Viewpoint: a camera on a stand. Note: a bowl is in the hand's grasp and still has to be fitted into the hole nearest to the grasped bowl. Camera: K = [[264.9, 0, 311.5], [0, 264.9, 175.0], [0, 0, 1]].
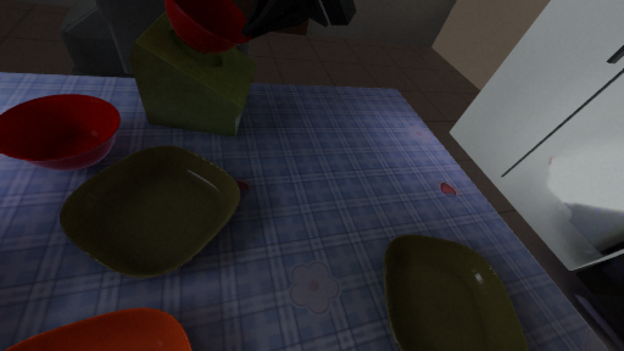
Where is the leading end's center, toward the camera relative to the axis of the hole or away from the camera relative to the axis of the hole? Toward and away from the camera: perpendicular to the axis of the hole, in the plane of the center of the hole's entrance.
Toward
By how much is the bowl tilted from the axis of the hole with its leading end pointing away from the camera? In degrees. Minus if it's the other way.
0
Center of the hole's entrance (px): (199, 44)
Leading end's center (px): (195, 37)
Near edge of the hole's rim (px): (192, 58)
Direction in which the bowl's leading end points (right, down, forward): [-0.66, 0.49, 0.58]
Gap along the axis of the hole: 14.5 mm
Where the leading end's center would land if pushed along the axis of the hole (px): (191, 45)
